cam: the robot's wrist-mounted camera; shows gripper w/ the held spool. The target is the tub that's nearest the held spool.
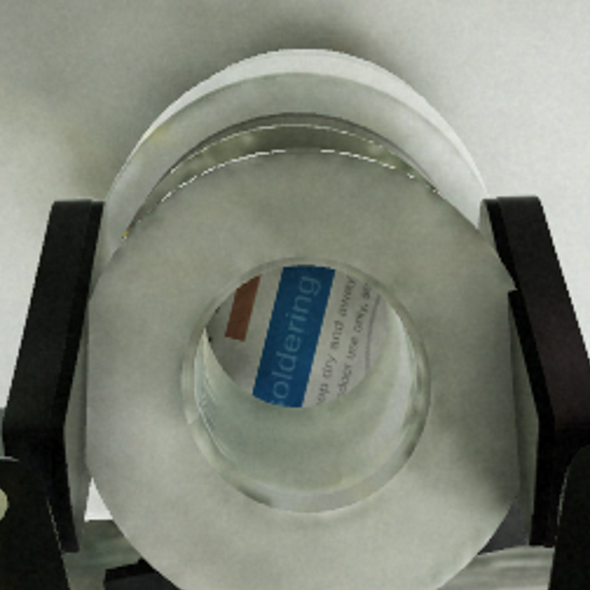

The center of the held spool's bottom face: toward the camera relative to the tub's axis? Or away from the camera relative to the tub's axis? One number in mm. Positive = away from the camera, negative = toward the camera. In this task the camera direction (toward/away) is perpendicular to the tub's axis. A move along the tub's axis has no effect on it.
-0.1
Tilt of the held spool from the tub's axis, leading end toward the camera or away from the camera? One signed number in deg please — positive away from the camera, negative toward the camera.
+8
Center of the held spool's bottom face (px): x=295, y=312
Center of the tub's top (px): x=295, y=294
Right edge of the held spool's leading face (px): x=483, y=295
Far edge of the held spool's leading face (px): x=313, y=514
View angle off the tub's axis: 18 degrees
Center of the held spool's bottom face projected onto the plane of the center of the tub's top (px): x=294, y=294
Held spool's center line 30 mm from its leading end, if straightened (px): x=303, y=398
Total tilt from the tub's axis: 8 degrees
